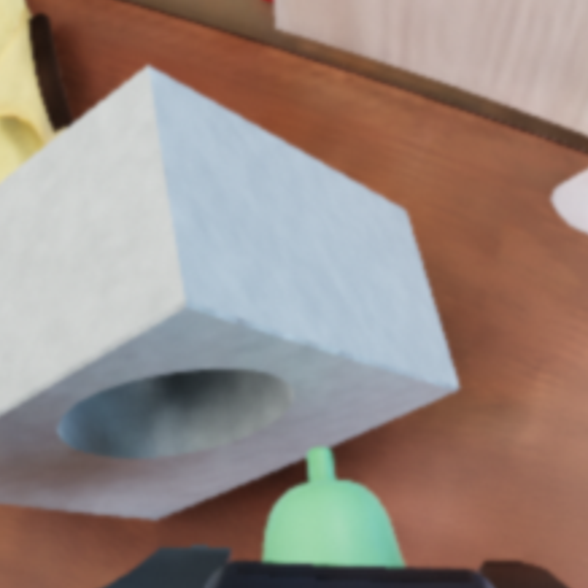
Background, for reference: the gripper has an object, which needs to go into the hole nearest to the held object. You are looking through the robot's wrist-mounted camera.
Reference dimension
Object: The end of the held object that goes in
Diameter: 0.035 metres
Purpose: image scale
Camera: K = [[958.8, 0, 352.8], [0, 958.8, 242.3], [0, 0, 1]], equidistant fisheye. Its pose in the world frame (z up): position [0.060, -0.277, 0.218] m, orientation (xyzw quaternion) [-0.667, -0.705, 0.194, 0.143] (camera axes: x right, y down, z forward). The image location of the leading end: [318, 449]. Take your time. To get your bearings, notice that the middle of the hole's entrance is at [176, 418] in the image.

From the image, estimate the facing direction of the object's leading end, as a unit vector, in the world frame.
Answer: [-0.98, -0.18, -0.04]
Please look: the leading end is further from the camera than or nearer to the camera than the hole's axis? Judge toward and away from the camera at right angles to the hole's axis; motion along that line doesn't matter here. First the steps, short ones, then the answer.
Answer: Leading end at [318, 449], hole at [176, 418]
Gap along the axis ≈ 9.2 mm
Pushed straight in, it lands at [307, 399]
Its miss has a component of 7.3 px further from the camera
Scale that way ≈ 1.95 px/mm
Offset = 7.3 / 1.95 = 3.7 mm
Answer: further
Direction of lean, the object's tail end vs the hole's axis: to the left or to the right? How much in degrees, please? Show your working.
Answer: Leading end at [318, 449]
10 mm back along its center line: [324, 505]
If it were straight, that would be at [332, 505]
The difference has a component of 7.4 px to the left
At about 6.01 px/mm, that's 7.4 / 6.01 = 1.2 mm
Its tail end leans asin(1.2 / 10) = 7° that way, so its leading end points to the right
Answer: 7° left
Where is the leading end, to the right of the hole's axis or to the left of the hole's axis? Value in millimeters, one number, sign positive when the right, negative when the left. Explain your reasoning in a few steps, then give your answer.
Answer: Leading end at [318, 449], hole at [176, 418]
Gap along the axis ≈ 9.2 mm
Pushed straight in, it lands at [307, 399]
Its miss has a component of 131.6 px to the right
Scale that way ≈ 5.86 px/mm
Offset = 131.6 / 5.86 = 22.5 mm
Answer: +22.5
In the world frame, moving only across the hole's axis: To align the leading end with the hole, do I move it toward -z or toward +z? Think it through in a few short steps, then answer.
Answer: Move to the right ≈ -22.5 mm, along [-0.30, 0.95, -0.10]
Move further from the camera ≈ -3.7 mm, along [0.03, -0.09, -1.00]
z: -22.5 × -0.1 + -3.7 × -1.0 = 6.0 mm
Answer: +z
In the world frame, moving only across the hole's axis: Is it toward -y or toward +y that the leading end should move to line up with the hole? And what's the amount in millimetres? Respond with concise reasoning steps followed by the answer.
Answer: Move to the right ≈ -22.5 mm, along [-0.30, 0.95, -0.10]
Move further from the camera ≈ -3.7 mm, along [0.03, -0.09, -1.00]
y: -22.5 × 0.95 + -3.7 × -0.09 = -21.0 mm
Answer: 21.0 mm -y
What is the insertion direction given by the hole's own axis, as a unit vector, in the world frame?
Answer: [-0.95, -0.30, 0.00]
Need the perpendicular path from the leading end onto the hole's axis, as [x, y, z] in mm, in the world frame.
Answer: [6.6, -21.0, 5.9]
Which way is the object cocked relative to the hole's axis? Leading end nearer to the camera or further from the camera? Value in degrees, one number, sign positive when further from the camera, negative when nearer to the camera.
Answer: +1
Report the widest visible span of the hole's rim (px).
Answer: 238
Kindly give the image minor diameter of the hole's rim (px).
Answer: 81
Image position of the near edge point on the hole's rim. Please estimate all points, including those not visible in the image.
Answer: [159, 374]
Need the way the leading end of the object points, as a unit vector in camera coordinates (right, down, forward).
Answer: [-0.11, -0.86, 0.50]
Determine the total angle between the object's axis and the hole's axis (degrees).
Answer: 7
